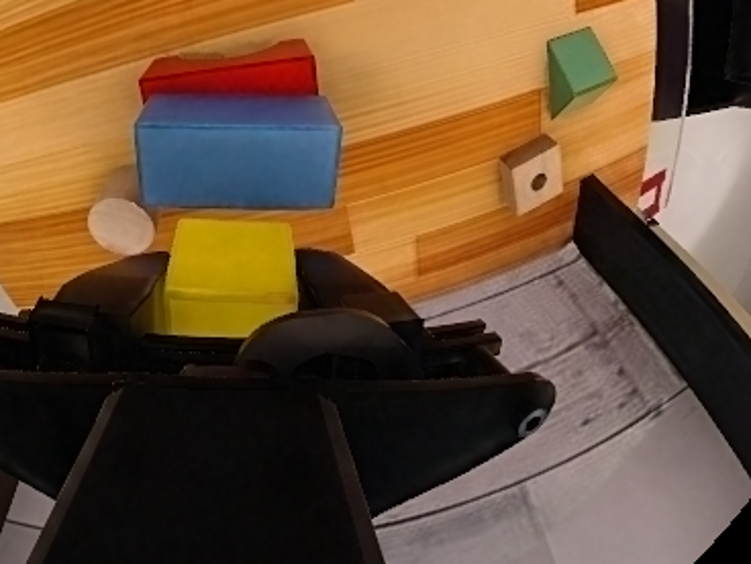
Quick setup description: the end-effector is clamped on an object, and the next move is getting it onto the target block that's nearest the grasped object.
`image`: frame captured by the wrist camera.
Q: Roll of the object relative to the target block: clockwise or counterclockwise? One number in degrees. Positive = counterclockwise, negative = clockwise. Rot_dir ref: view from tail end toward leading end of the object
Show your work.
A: Across its leading end, its midline runs from (179, 255) to (285, 259)
Matched to the target block, that would run from (180, 256) to (285, 258)
So it's rolled about 2° clockwise
=> -2
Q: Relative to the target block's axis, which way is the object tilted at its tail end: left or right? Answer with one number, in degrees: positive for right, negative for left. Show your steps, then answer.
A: Leading end at (232, 258)
20 mm back along its center line: (230, 308)
If it were straight, that would be at (230, 308)
The difference has a component of 0.4 px right
At about 4.02 px/mm, that's 0.4 / 4.02 = 0.1 mm
Its tail end leans asin(0.1 / 20) = 0° that way
=> 0
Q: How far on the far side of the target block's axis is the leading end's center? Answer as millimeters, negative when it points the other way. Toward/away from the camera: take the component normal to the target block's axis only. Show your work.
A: Leading end at (232, 258), target block at (237, 170)
Gap along the axis ≈ 14.8 mm
Pushed straight on, it lands at (233, 228)
Its miss has a component of 57.7 px to the far side
Scale that way ≈ 2.79 px/mm
Offset = 57.7 / 2.79 = 20.7 mm
=> 20.7
